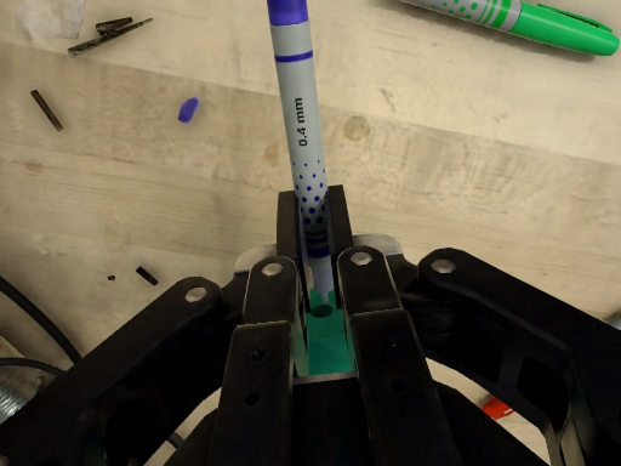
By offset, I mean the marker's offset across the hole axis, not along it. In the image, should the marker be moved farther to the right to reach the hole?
No

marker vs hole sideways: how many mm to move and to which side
2.0 mm, left

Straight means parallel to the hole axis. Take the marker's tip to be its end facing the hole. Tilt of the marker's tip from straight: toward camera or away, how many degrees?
Away, 8°

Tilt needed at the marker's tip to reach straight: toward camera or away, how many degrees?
Toward, 8°

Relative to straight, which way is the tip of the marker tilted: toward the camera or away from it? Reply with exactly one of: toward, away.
away
